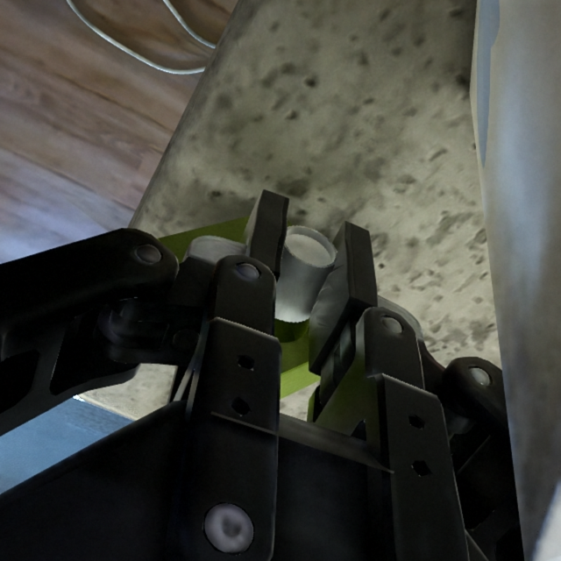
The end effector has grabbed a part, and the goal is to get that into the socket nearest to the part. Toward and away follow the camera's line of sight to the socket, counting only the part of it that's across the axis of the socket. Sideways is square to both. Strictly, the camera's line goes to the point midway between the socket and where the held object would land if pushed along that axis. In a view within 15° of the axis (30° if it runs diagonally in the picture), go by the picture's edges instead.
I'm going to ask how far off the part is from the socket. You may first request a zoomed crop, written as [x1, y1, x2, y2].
[170, 210, 340, 380]
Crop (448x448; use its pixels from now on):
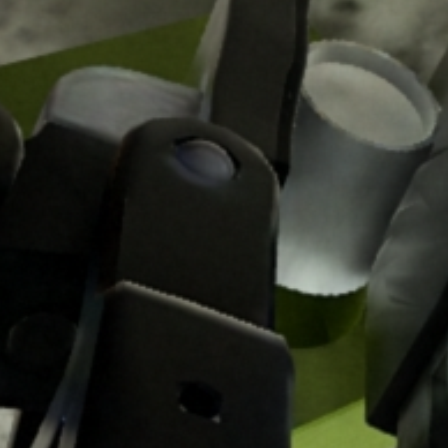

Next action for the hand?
Tilt the part's back end 7° nearer to the camera, pivoting on its leading end. Shift the part 2.6 mm further from the camera. Then slide it straight in.
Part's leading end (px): (293, 229)
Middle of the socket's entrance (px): (274, 266)
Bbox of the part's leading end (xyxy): [205, 163, 379, 298]
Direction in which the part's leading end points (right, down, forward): [-0.37, 0.70, 0.62]
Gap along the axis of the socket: 8.9 mm
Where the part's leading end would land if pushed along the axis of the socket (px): (262, 282)
